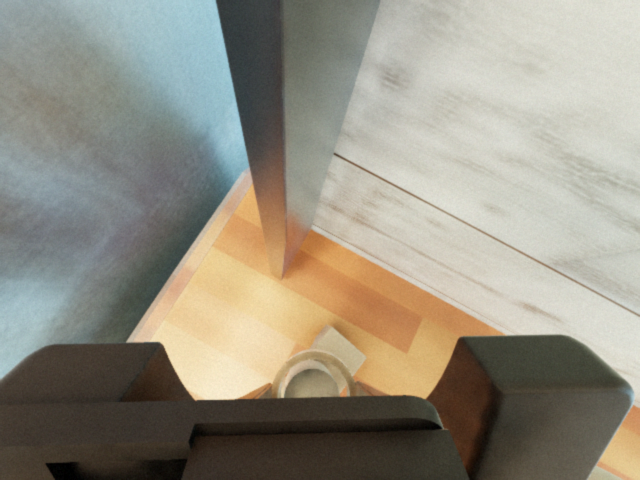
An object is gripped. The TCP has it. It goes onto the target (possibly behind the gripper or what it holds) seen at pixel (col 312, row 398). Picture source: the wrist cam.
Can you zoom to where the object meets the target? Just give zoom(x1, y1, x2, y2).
zoom(240, 300, 380, 440)
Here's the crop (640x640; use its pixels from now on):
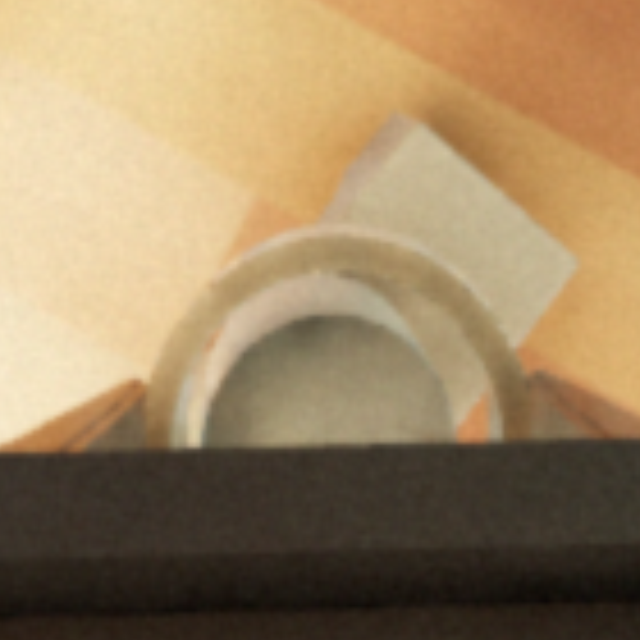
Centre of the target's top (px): [330, 451]
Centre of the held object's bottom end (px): [338, 416]
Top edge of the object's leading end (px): [338, 222]
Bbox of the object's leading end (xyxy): [155, 223, 520, 622]
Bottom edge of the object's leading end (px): [337, 622]
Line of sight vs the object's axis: 11°
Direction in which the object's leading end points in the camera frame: [-0.02, 0.26, 0.96]
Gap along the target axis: 3.4 mm
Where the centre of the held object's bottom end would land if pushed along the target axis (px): [335, 408]

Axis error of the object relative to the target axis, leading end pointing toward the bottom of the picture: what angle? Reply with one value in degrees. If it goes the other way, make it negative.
3

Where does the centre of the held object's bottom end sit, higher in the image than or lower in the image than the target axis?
Higher

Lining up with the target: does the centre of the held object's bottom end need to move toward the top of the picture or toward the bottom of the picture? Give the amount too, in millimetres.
4.4 mm down

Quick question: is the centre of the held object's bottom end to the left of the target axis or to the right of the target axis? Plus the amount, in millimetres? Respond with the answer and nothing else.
0.6 mm right

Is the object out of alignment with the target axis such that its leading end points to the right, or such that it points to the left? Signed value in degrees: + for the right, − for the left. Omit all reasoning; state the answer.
4
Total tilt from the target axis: 5°
